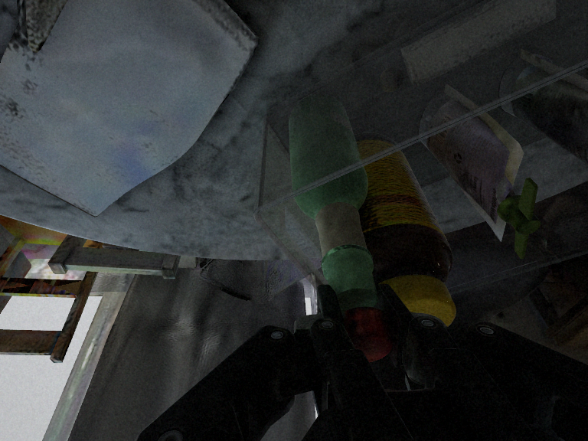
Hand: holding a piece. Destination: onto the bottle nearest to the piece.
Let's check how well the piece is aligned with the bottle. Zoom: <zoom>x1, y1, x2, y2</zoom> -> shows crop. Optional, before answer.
<zoom>300, 250, 420, 370</zoom>
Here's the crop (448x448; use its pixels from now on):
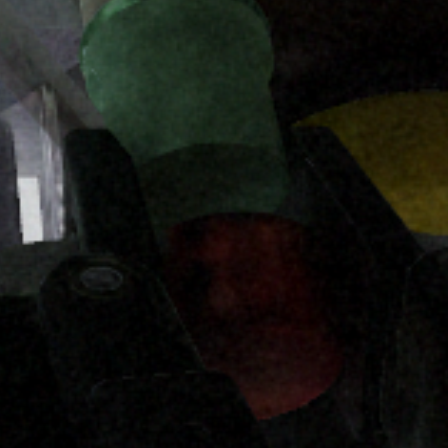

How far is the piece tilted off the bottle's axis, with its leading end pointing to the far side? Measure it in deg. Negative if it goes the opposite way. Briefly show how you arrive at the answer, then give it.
Leading end at (221, 269)
10 mm back along its center line: (238, 347)
If it were straight, that would be at (237, 349)
The difference has a component of 1.7 px to the near side
At about 4.19 px/mm, that's 1.7 / 4.19 = 0.4 mm
Its rear end leans asin(0.4 / 10) = 2° that way, so its leading end points to the far side
Answer: 2
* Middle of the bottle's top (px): (204, 194)
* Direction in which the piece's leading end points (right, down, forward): [-0.05, -0.65, 0.76]
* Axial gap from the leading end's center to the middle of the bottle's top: 10.4 mm
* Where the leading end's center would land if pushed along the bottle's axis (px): (205, 193)
